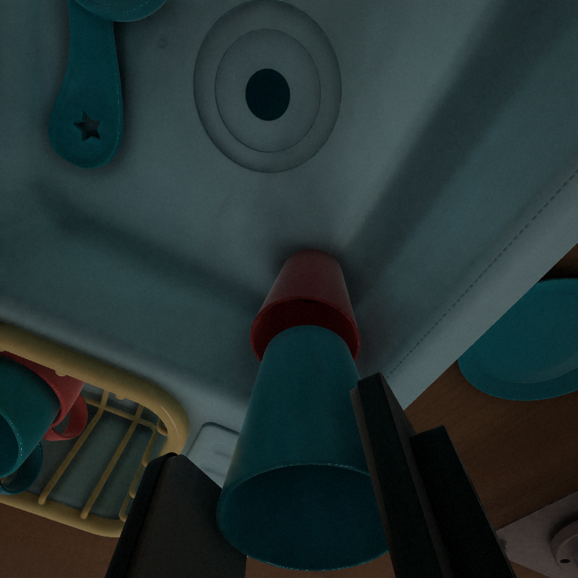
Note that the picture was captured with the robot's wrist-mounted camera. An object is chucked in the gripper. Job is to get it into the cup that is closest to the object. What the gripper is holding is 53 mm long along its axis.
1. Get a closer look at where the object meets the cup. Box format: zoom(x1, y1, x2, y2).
zoom(120, 228, 470, 578)
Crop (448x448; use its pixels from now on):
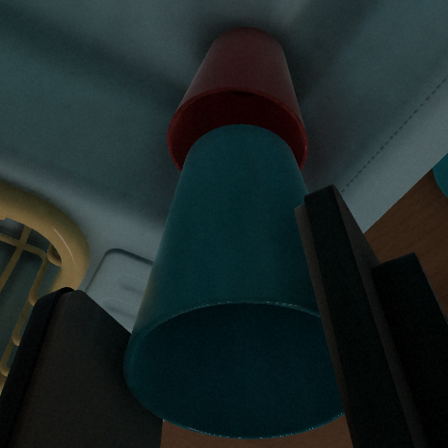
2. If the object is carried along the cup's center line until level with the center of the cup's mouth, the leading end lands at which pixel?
[242, 148]
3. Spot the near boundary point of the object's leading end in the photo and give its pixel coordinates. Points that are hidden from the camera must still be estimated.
[244, 123]
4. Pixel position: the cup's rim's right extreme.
[303, 155]
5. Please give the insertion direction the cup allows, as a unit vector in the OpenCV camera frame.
[0.11, -0.51, 0.85]
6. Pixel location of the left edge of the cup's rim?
[170, 140]
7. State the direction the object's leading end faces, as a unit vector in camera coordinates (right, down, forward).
[0.03, -0.47, 0.88]
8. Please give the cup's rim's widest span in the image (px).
133
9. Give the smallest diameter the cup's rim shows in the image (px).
102
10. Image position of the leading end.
[240, 170]
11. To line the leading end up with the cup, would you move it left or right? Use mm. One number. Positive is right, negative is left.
-1.8
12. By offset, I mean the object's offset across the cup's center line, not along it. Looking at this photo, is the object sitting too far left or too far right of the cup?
It's sitting too far right.
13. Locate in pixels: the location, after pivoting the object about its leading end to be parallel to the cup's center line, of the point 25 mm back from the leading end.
[232, 246]
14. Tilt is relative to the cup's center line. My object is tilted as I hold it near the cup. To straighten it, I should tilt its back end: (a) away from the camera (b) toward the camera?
a
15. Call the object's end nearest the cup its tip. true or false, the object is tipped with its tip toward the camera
false
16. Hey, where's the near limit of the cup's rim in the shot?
[241, 91]
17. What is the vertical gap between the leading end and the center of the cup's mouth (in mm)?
9.2
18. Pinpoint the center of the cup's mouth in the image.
[236, 147]
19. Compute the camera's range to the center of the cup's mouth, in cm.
12.9 cm
